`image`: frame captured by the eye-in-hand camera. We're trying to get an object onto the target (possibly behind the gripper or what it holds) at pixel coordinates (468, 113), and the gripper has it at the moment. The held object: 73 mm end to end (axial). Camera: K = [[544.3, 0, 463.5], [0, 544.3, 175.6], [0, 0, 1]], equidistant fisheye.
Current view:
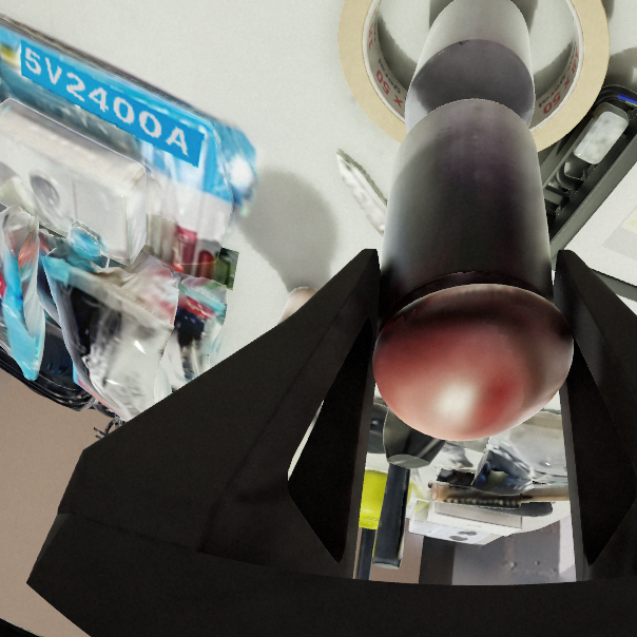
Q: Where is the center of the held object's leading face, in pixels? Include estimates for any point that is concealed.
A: [463, 177]

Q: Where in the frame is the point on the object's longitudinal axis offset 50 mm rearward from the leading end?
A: [463, 314]

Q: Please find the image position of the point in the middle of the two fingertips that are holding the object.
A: [467, 271]

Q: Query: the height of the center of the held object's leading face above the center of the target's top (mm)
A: 24.1 mm

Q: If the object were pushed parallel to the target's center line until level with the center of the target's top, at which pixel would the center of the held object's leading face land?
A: [468, 131]

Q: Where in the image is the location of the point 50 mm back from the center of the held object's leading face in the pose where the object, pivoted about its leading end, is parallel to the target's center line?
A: [446, 322]

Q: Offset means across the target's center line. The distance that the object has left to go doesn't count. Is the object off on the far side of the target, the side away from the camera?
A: Yes

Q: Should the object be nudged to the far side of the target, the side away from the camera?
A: No

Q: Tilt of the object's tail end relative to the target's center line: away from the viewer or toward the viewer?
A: toward

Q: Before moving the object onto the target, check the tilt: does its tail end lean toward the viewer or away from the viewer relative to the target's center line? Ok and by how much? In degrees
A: toward, 4°
